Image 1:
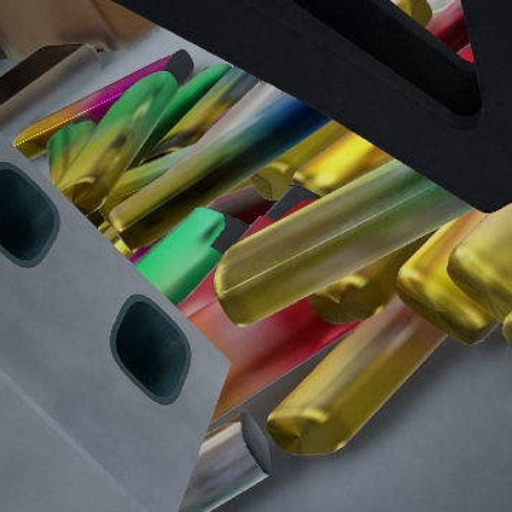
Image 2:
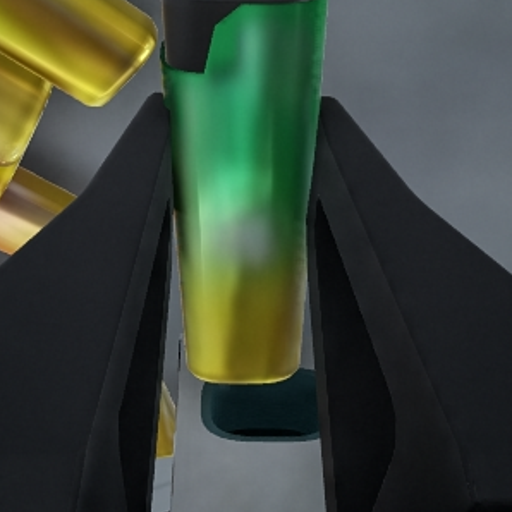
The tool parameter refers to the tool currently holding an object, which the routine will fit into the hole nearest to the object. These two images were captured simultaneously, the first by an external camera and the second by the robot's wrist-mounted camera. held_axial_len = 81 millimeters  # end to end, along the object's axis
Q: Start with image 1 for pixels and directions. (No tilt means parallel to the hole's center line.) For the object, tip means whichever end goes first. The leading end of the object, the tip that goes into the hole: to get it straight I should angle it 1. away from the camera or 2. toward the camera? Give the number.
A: 1

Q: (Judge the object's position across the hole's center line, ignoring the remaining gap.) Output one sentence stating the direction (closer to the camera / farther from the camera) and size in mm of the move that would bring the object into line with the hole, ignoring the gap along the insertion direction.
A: Move it 6 mm closer to the camera.

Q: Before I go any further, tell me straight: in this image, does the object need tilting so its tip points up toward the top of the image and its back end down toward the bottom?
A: No

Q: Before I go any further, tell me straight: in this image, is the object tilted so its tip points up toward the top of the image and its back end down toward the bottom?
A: Yes

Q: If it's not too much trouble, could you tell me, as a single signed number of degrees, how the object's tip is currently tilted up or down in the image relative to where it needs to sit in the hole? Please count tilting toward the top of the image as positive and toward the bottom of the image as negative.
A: +12°
